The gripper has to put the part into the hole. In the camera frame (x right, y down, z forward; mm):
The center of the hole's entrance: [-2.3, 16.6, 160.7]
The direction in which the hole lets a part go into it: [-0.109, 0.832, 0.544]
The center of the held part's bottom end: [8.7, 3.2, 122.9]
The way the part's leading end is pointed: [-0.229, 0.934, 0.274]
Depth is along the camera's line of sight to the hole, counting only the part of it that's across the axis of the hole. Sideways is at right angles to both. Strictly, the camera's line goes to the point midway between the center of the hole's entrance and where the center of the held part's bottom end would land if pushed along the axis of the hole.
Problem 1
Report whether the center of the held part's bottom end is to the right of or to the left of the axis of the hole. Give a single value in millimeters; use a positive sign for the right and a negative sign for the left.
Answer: 10.1
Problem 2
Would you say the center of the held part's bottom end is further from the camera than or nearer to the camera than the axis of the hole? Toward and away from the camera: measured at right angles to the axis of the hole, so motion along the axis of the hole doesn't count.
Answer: Nearer
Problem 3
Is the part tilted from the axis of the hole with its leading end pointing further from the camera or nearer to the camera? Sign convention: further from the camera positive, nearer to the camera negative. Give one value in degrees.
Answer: -17.2
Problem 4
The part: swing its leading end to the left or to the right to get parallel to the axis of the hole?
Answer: Right
